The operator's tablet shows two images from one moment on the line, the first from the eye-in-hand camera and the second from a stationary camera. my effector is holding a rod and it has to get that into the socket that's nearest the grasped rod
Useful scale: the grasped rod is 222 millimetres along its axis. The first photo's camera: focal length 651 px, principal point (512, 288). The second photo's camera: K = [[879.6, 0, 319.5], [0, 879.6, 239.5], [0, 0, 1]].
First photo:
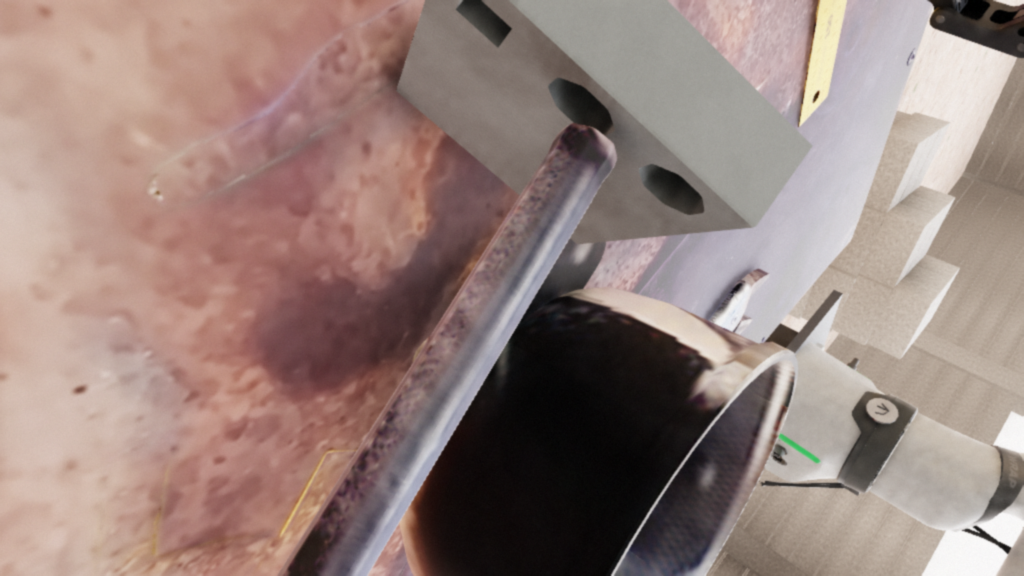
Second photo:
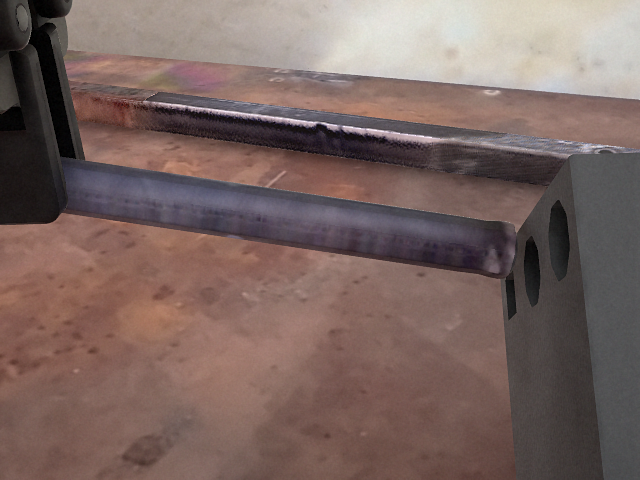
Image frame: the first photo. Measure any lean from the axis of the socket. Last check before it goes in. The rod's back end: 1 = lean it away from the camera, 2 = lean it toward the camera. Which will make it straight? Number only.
1

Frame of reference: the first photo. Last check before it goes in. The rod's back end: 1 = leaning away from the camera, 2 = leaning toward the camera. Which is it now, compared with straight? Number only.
2

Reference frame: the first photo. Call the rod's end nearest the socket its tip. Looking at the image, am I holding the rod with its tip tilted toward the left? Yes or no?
Yes

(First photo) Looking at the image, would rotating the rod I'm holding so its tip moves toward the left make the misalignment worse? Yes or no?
Yes

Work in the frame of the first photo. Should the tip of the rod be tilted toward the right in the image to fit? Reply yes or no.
yes

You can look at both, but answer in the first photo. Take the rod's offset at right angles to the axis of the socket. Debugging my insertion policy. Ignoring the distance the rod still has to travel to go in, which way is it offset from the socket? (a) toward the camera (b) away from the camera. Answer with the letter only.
a

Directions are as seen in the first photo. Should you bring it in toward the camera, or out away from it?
Out away from it

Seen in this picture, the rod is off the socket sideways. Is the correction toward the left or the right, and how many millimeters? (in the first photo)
Toward the left, 5.5 mm

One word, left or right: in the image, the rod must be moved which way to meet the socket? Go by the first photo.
left
